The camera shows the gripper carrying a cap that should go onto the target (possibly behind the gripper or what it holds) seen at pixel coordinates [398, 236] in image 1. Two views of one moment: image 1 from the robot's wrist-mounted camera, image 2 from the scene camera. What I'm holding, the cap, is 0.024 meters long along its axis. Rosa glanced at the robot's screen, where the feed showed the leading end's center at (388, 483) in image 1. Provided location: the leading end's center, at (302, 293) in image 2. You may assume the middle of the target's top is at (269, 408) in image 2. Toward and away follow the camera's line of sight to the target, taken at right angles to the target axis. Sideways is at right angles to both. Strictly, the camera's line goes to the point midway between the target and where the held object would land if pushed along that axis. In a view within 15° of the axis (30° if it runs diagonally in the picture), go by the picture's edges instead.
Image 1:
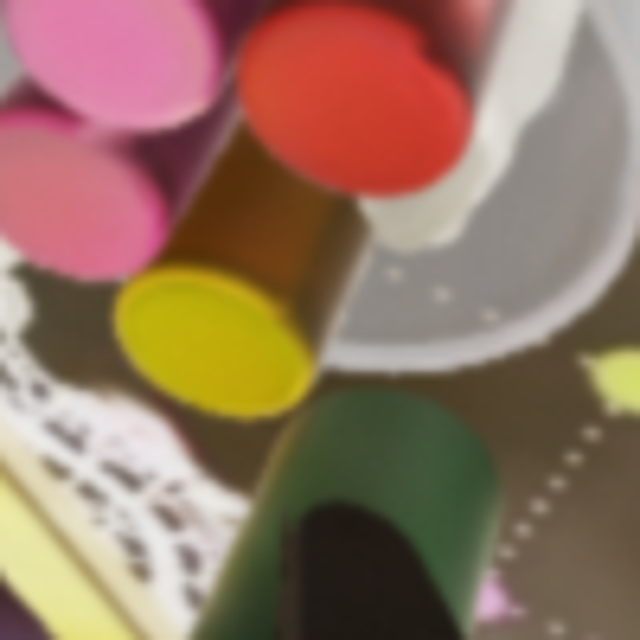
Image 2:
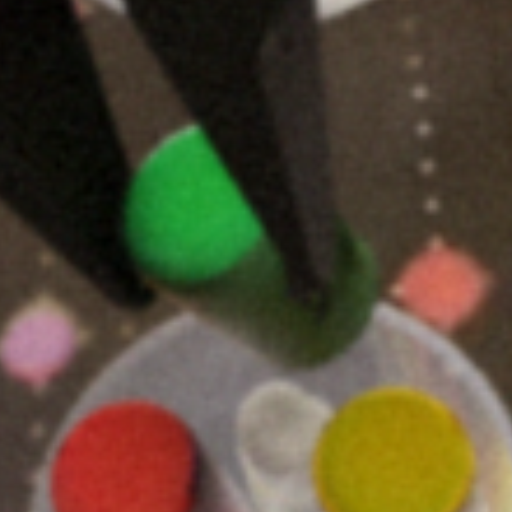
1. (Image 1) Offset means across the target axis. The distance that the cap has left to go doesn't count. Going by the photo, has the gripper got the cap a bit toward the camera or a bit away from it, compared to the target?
A bit away from the camera, 7 mm.
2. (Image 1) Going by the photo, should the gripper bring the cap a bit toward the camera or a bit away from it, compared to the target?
A bit toward the camera, 7 mm.
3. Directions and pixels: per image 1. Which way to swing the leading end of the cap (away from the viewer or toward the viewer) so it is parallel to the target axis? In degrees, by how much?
12° toward
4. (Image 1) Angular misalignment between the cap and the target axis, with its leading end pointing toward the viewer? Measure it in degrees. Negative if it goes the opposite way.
-12
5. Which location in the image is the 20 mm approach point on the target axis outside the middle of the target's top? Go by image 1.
(310, 451)
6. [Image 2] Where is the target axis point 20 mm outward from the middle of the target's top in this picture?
(227, 341)
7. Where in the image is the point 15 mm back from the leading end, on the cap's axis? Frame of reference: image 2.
(239, 238)
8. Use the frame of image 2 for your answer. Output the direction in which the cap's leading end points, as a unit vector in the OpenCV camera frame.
[0.36, 0.37, 0.85]
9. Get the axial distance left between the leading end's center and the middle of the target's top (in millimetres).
15
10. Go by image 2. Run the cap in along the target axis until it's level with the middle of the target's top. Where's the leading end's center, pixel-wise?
(327, 348)
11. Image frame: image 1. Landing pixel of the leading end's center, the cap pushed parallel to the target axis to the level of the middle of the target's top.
(444, 323)
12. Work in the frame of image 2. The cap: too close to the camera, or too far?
Too far
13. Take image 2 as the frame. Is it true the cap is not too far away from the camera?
No
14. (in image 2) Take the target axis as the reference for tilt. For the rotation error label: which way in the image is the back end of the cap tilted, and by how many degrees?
Left, 12°
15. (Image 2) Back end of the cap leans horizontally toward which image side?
Left
